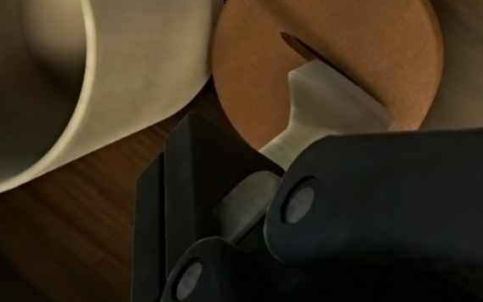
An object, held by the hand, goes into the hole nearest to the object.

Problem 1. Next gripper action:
Shift the object 11.5 mm left and 7.4 mm up in the image. Then guide it straight in.

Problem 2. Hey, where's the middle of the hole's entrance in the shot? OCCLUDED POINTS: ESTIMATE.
[321, 63]

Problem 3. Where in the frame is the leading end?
[355, 90]

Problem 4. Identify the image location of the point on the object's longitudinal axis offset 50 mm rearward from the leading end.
[319, 122]

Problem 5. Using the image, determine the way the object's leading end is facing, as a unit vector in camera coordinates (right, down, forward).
[0.19, -0.21, 0.96]

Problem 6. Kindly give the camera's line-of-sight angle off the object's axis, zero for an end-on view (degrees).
13.6°

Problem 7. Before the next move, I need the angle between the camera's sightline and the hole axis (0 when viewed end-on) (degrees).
13.4°

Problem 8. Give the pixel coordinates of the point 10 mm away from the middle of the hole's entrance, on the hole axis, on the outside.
[314, 67]

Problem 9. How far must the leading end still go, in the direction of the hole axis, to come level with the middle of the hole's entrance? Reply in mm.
Hard to tell from nearly end-on: probably 0 to 20 mm. A look from the side would settle it.

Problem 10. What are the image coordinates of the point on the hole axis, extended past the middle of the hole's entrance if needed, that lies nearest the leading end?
[317, 65]

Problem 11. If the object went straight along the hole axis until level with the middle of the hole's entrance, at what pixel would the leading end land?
[357, 88]

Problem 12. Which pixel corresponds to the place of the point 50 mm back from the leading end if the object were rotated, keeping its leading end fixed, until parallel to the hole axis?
[321, 119]
